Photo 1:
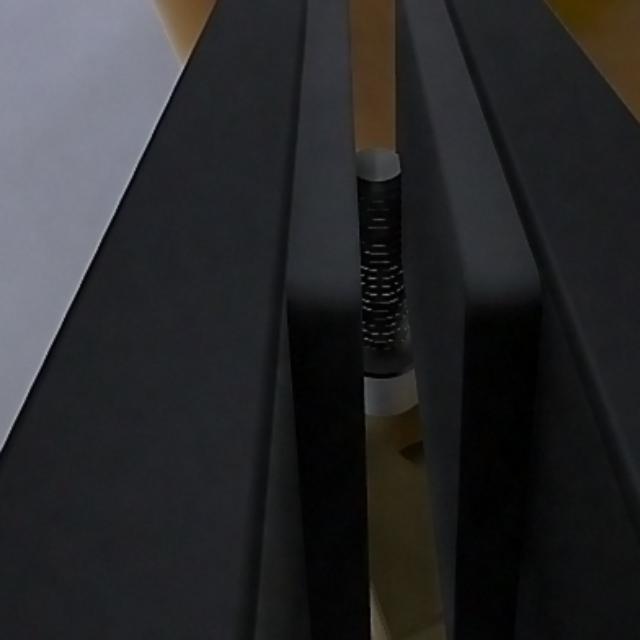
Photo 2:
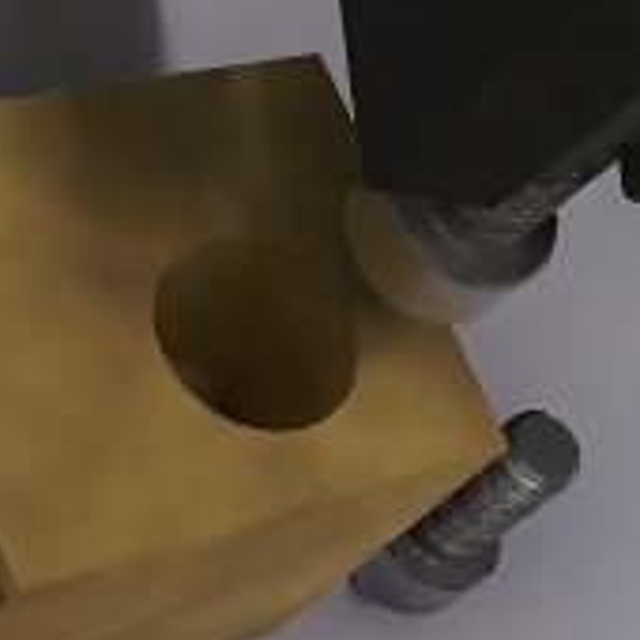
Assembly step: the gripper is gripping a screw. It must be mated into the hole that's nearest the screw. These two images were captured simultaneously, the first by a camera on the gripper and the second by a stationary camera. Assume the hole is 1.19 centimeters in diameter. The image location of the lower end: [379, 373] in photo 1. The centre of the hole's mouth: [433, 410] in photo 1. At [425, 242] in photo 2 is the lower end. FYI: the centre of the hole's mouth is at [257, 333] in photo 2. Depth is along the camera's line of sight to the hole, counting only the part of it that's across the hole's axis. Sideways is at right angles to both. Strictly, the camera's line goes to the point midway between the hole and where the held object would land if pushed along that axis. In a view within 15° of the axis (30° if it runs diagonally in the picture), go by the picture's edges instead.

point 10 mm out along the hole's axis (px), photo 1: [434, 350]
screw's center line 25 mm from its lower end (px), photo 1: [376, 172]
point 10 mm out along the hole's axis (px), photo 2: [336, 254]
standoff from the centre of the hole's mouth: 9.4 mm
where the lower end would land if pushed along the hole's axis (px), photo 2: [349, 314]
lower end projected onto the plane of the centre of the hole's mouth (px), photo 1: [382, 430]
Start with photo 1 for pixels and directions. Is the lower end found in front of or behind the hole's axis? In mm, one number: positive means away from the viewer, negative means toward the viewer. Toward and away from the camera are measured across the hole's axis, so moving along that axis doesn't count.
-2.4
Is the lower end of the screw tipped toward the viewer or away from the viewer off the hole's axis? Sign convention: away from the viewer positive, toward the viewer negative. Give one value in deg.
-4
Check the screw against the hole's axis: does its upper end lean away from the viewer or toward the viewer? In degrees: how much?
away, 4°
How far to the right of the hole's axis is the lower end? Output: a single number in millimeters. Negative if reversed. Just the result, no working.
-5.6
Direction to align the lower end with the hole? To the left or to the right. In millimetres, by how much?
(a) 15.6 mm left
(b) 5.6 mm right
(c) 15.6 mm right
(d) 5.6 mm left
b
